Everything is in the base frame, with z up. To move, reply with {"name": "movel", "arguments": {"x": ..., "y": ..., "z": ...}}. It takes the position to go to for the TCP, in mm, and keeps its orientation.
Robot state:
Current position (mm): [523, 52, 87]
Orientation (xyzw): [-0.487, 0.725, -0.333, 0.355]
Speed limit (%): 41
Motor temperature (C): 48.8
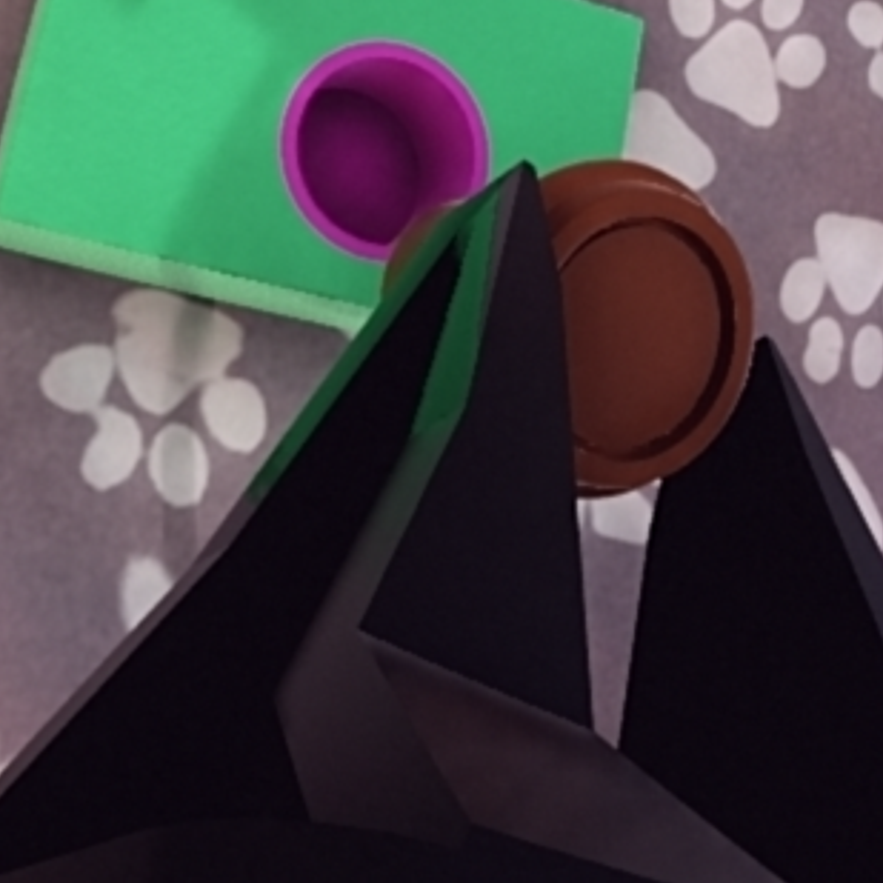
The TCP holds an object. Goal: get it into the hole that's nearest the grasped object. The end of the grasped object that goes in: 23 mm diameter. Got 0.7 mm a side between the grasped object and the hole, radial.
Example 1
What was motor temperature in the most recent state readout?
48.8 C
